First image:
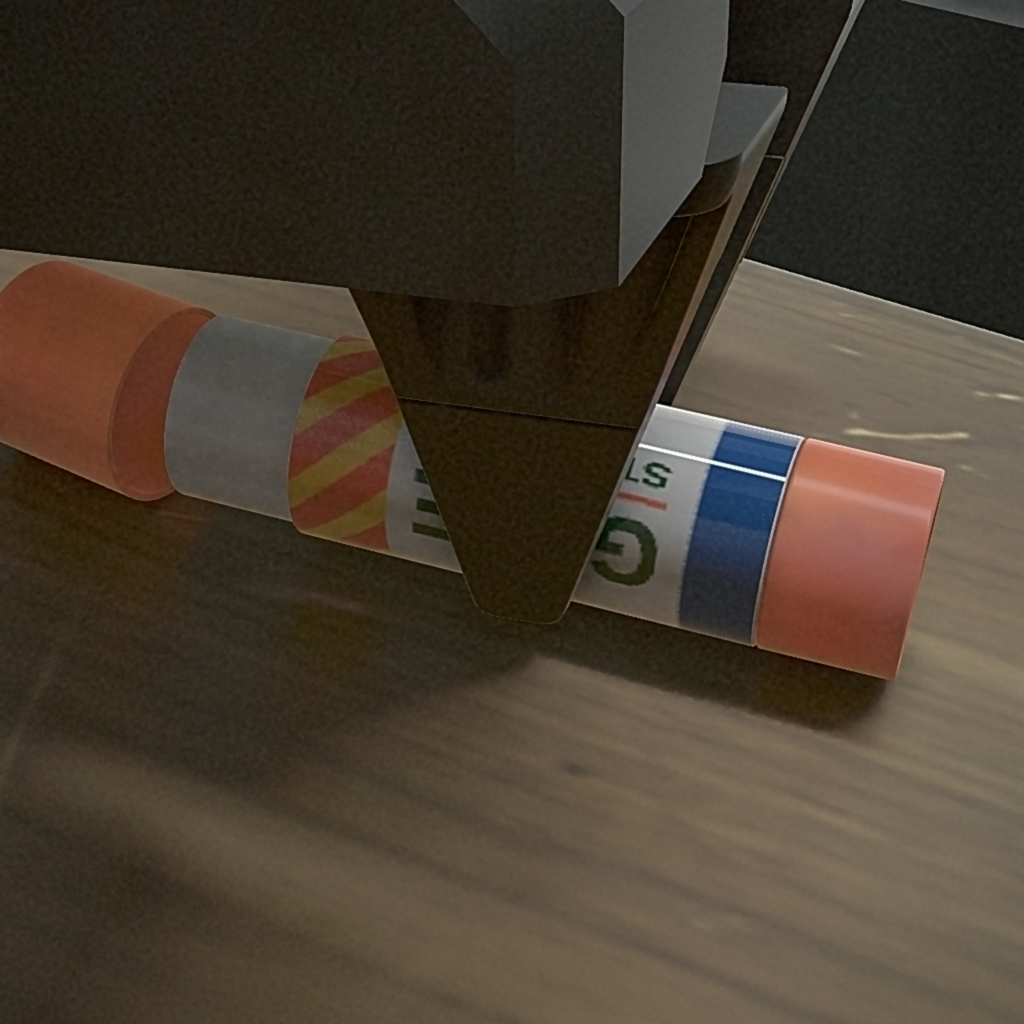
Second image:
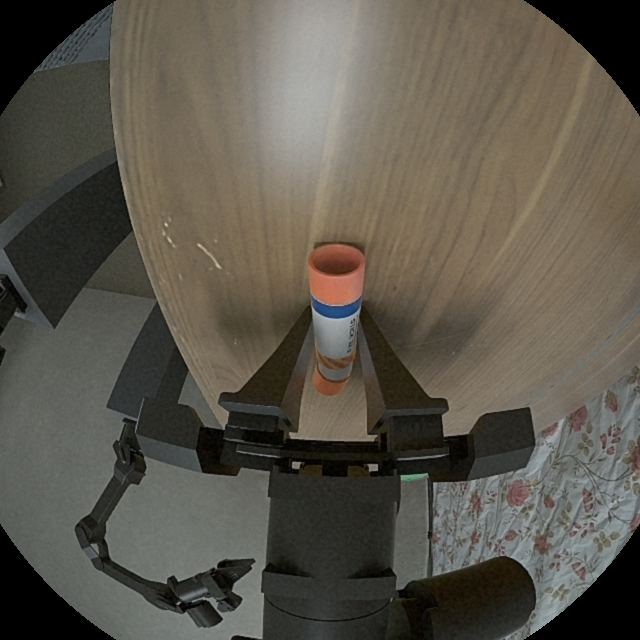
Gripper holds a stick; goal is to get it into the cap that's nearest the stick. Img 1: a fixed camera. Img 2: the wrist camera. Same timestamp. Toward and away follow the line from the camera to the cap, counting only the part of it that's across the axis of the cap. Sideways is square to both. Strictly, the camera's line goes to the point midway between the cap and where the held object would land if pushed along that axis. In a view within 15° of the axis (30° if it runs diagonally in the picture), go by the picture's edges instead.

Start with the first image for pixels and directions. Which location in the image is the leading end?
(205, 405)
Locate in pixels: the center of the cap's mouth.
(174, 405)
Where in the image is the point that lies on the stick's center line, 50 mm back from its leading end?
(562, 490)
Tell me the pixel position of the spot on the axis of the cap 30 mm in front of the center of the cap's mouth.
(359, 476)
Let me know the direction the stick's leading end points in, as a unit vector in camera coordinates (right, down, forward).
[-0.95, -0.23, 0.22]
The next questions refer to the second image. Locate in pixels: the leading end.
(335, 365)
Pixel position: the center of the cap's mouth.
(334, 367)
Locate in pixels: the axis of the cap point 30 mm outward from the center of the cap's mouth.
(344, 344)
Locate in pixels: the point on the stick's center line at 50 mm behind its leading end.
(336, 322)
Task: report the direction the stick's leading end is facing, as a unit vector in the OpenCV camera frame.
[0.04, 0.65, 0.76]
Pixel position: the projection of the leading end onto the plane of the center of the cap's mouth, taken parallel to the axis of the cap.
(333, 369)
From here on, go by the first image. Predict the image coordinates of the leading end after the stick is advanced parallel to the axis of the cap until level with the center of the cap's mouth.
(176, 393)
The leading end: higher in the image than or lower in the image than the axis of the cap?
Higher
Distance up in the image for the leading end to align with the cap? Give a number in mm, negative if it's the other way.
-1.6
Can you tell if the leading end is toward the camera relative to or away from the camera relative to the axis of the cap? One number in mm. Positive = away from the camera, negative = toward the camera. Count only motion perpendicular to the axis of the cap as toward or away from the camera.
-0.5
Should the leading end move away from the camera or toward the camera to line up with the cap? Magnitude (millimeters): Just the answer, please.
Away, 0.5 mm
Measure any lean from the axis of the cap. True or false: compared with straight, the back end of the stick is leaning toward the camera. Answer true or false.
false
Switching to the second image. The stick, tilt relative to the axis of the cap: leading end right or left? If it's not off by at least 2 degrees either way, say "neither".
Right
